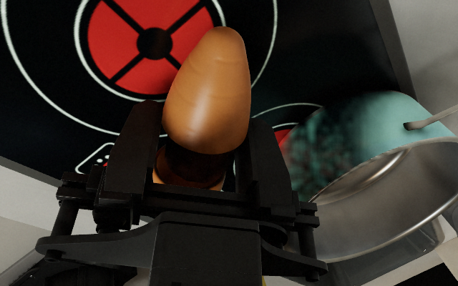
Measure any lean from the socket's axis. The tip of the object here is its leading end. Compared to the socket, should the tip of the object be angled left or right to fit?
Right.
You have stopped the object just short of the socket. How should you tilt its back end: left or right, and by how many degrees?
Left, 5°
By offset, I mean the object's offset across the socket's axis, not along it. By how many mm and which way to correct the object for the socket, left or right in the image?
3 mm left
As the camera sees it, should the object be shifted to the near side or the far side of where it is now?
the far side
